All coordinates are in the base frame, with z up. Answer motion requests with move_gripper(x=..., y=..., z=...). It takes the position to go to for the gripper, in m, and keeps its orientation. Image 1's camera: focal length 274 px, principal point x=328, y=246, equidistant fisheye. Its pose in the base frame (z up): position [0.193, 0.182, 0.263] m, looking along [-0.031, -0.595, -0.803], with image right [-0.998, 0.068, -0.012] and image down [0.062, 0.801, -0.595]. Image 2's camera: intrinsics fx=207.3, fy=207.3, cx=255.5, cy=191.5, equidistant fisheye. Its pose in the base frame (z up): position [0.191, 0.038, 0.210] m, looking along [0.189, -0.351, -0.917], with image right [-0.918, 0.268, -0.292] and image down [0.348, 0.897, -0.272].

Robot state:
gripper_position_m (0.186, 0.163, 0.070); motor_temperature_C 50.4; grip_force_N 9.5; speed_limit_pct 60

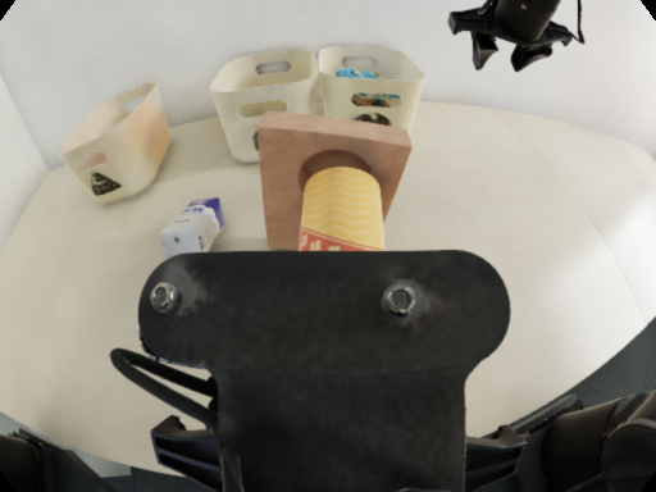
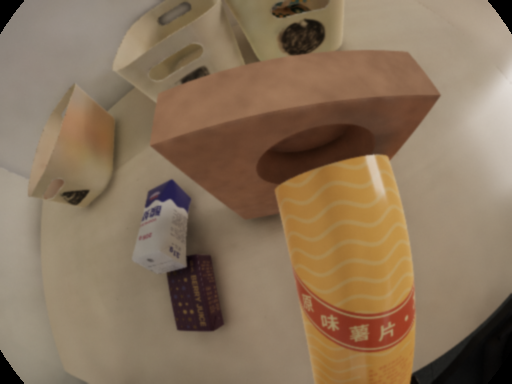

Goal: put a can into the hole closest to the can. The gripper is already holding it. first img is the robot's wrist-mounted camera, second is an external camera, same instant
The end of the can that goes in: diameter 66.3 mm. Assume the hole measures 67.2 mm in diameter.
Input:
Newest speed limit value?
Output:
60%
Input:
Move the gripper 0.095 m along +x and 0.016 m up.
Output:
move_gripper(x=0.281, y=0.163, z=0.086)
